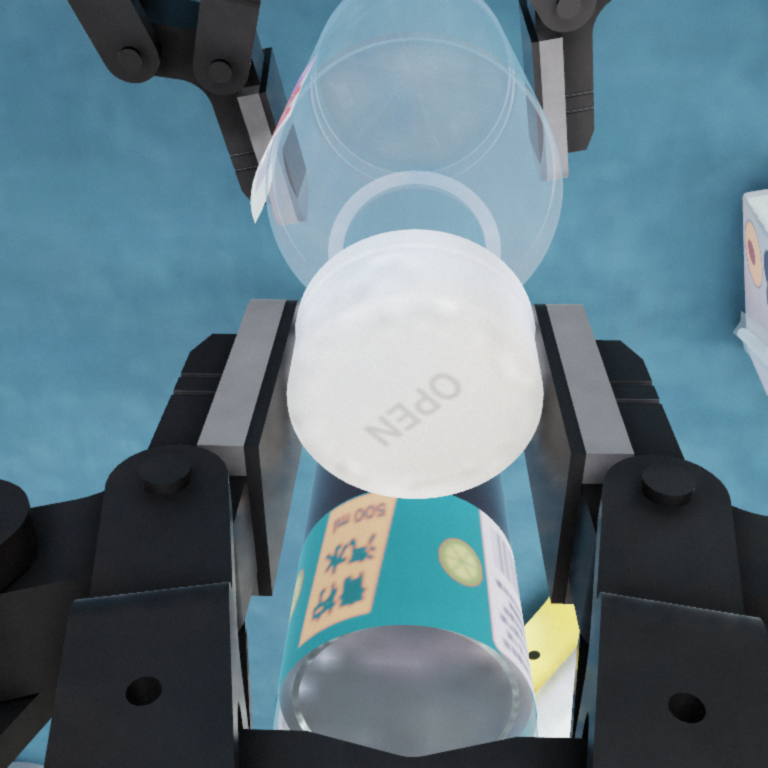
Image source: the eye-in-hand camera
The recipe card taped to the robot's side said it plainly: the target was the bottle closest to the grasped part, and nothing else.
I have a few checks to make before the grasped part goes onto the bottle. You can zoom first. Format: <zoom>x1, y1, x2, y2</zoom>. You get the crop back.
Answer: <zoom>230, 90, 670, 530</zoom>
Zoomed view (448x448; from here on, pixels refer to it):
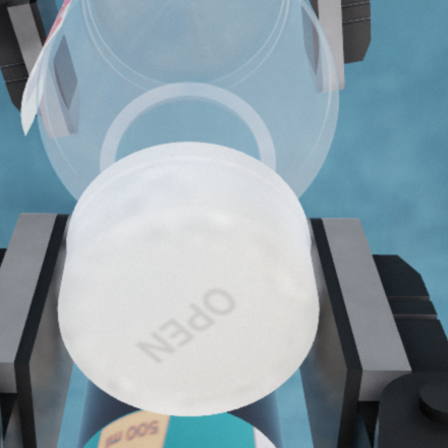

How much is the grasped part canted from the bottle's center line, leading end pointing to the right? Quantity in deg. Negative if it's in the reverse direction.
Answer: 0

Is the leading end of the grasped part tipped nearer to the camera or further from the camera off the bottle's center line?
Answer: Nearer

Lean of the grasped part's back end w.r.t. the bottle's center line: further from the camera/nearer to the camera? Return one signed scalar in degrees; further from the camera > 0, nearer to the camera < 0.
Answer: +7

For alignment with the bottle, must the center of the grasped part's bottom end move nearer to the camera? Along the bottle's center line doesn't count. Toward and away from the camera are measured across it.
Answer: No

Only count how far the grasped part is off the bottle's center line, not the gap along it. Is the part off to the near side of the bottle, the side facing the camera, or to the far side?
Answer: near
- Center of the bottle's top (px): x=187, y=170
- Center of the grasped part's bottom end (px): x=187, y=249
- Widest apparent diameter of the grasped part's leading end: 242 px
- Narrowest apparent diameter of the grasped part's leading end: 201 px
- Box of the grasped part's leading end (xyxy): [67, 141, 309, 342]
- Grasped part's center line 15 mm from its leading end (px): x=187, y=316
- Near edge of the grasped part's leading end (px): x=187, y=140
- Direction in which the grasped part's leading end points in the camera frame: [0.03, -0.60, 0.80]
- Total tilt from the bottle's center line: 7°
